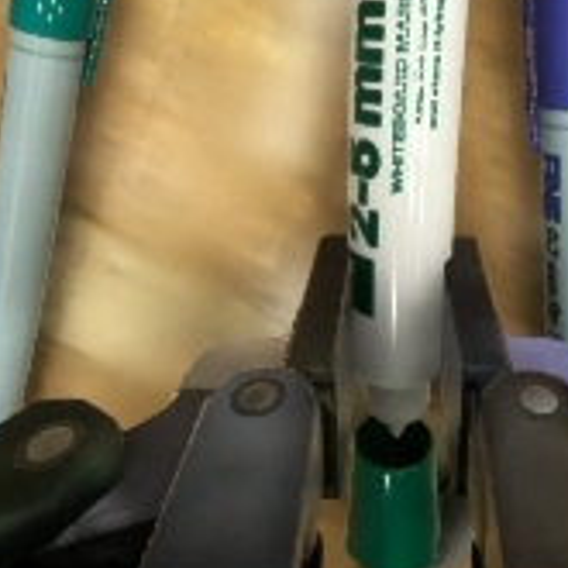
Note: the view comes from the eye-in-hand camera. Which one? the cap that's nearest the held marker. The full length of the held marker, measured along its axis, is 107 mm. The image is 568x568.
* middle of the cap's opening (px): (393, 439)
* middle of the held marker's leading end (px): (396, 434)
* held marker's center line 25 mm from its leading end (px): (400, 313)
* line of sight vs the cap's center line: 49 deg
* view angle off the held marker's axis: 49 deg
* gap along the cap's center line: 2.6 mm
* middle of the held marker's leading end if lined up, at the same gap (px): (394, 427)
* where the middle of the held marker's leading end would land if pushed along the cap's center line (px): (395, 446)

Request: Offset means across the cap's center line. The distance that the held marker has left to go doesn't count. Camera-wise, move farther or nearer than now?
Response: Farther

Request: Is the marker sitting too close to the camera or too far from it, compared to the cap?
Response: Too close
